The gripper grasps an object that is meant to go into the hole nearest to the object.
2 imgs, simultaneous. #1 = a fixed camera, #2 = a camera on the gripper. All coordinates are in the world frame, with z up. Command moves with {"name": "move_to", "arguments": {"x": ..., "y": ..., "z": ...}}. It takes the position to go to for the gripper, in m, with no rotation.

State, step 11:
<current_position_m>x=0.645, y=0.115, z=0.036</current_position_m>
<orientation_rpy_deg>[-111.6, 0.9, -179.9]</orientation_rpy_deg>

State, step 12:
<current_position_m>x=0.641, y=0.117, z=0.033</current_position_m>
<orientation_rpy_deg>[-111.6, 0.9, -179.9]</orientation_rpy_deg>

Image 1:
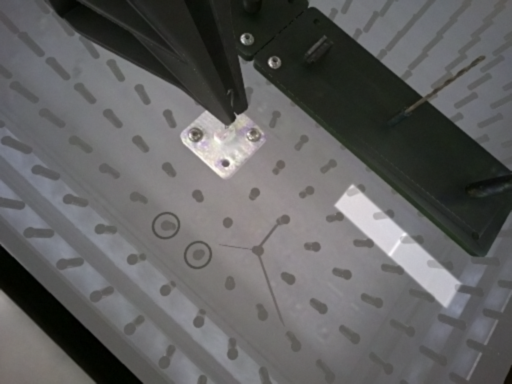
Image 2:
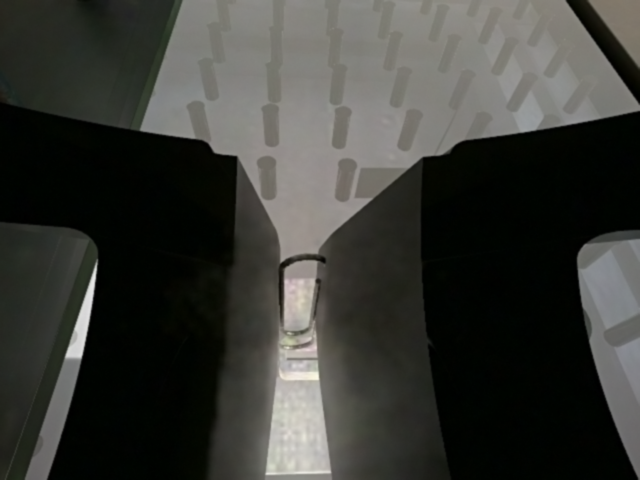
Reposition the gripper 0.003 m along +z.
{"name": "move_to", "arguments": {"x": 0.641, "y": 0.117, "z": 0.036}}

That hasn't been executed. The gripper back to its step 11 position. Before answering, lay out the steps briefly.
Now at x=0.641, y=0.117, z=0.033
Move by x=0.004, y=-0.002, z=0.003
x: 0.641 + 0.004 = 0.645
y: 0.117 - 0.002 = 0.115
z: 0.033 + 0.003 = 0.036
Answer: {"name": "move_to", "arguments": {"x": 0.645, "y": 0.115, "z": 0.036}}
